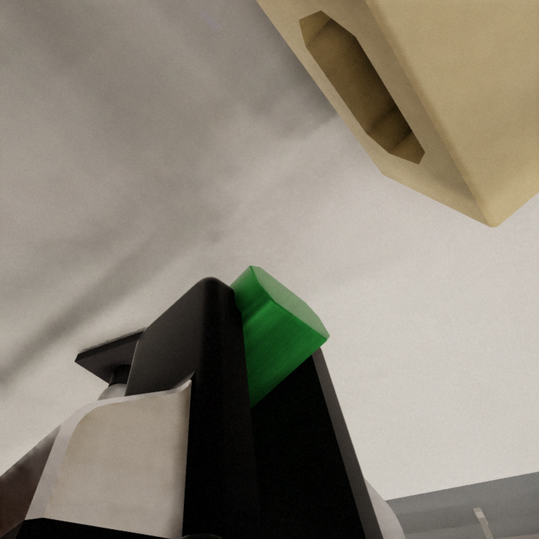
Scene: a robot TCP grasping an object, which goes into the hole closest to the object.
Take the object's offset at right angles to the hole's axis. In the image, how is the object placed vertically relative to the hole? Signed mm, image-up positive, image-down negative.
-15 mm

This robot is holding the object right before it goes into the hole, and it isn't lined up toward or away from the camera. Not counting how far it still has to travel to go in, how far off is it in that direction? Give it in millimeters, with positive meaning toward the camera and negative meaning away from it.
-10 mm

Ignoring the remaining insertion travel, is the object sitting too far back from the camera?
Yes.

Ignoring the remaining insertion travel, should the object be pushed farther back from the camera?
No.
